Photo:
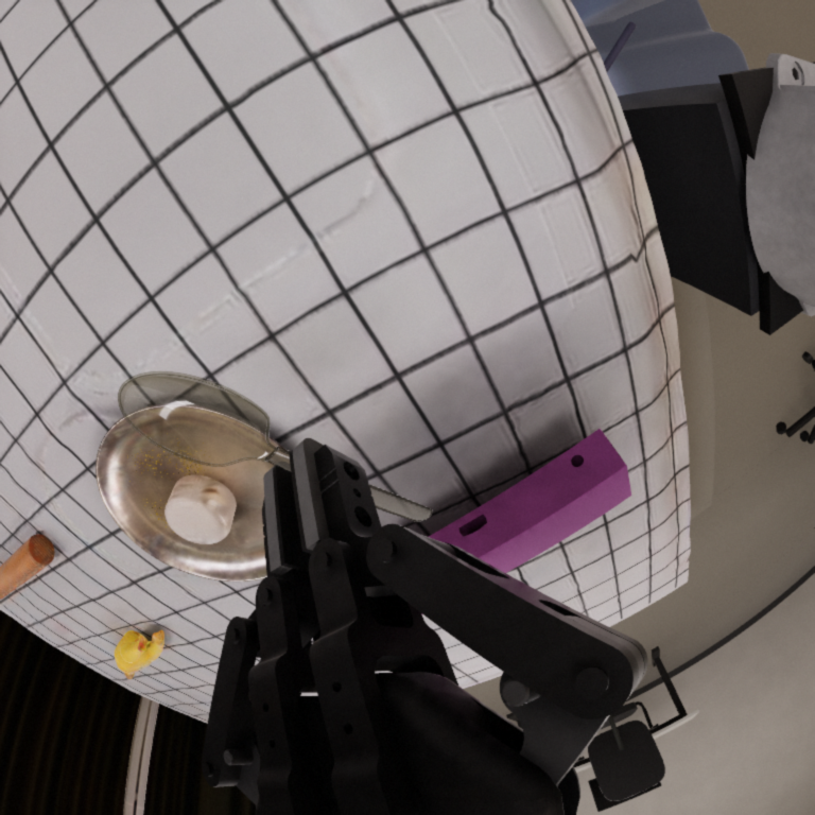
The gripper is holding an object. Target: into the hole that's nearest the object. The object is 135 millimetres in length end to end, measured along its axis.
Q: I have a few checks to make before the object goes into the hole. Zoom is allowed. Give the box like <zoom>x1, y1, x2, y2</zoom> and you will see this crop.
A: <zoom>380, 440, 520, 580</zoom>
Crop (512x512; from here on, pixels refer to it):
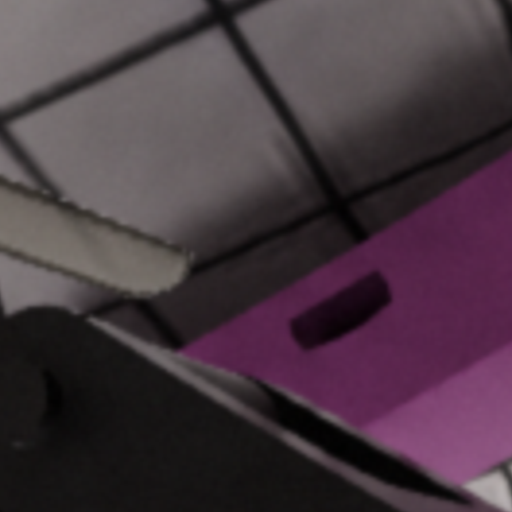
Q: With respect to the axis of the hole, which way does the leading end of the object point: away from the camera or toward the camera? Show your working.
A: Leading end at x=175, y=281
20 mm back along its center line: x=75, y=243
If it were straight, that would be at x=89, y=237
The difference has a component of 9.4 px away from the camera
At about 7.16 px/mm, that's 9.4 / 7.16 = 1.3 mm
Its tail end leans asin(1.3 / 20) = 4° that way, so its leading end points toward the camera
Answer: toward
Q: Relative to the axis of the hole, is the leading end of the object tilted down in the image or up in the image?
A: up
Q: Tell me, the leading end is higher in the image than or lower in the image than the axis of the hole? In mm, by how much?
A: lower, 6.3 mm
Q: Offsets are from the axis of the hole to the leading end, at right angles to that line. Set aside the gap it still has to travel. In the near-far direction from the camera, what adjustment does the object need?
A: Move it nearer the camera.
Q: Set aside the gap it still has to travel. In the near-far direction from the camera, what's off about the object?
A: It's too far from the camera.
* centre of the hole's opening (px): x=341, y=313
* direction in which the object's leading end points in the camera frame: [0.60, 0.41, 0.69]
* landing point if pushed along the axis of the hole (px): x=257, y=322
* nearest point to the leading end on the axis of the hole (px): x=266, y=271
